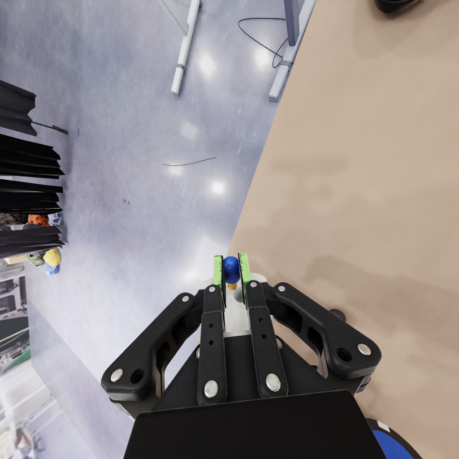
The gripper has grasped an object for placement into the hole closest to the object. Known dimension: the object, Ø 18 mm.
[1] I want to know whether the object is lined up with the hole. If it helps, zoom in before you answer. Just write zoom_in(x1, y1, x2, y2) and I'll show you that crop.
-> zoom_in(180, 230, 280, 330)
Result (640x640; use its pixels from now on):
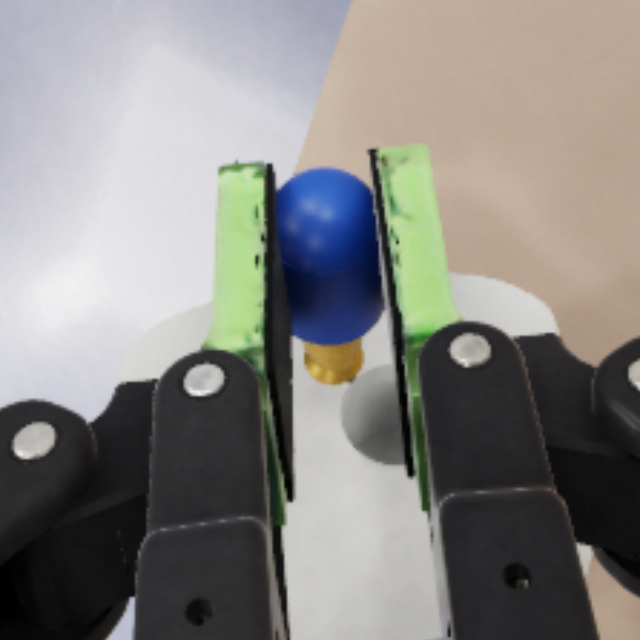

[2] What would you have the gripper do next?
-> Shift the object 10.4 mm to the right and 2.5 mm away from the viewer. Then guide it straight in.
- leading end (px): (334, 364)
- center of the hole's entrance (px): (395, 412)
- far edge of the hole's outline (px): (392, 364)
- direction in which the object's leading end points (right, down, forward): [0.05, 0.79, 0.61]
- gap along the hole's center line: 19.2 mm
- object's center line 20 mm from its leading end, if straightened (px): (330, 290)
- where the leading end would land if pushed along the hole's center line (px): (337, 426)
